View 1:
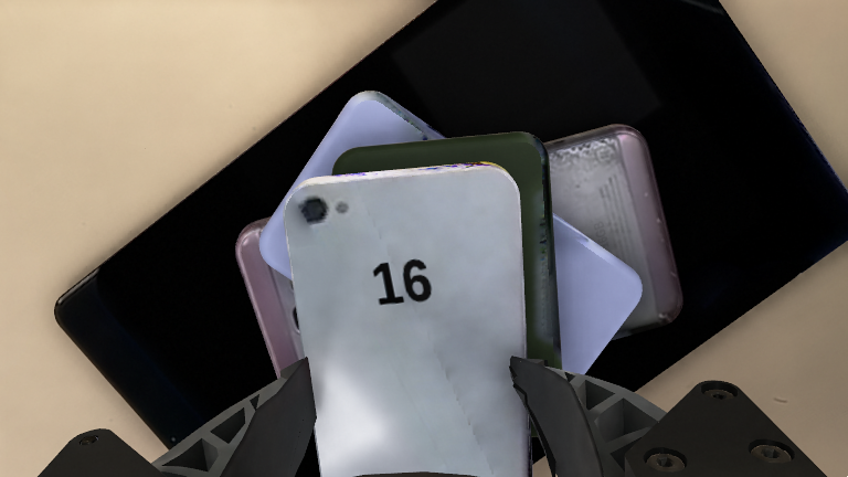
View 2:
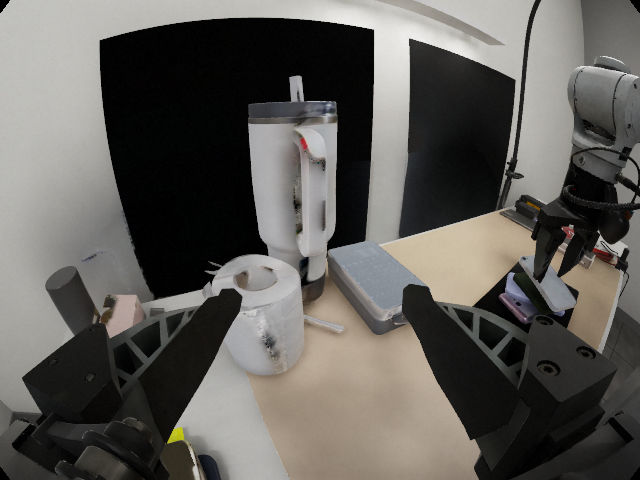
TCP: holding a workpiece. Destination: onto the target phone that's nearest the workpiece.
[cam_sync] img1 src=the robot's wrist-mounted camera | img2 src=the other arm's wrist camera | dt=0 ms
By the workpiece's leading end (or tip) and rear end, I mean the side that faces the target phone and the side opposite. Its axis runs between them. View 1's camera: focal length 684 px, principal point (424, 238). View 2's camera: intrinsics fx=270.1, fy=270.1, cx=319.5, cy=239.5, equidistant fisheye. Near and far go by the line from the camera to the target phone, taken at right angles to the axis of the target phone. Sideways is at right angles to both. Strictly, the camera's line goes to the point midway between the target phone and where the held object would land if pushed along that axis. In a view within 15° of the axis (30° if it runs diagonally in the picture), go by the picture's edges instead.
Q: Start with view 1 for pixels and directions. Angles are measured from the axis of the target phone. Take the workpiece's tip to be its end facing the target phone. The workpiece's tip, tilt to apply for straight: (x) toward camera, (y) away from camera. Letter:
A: y

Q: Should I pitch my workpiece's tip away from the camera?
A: Yes.

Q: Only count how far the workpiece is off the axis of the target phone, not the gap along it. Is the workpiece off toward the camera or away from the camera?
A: away from the camera

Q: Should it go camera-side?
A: Yes.

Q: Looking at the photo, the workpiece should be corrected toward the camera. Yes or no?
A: Yes

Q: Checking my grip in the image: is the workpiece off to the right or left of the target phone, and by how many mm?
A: Left, 12 mm

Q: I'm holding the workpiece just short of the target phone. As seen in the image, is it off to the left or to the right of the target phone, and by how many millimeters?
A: To the left, 12 mm

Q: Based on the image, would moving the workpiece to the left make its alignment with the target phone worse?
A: Yes
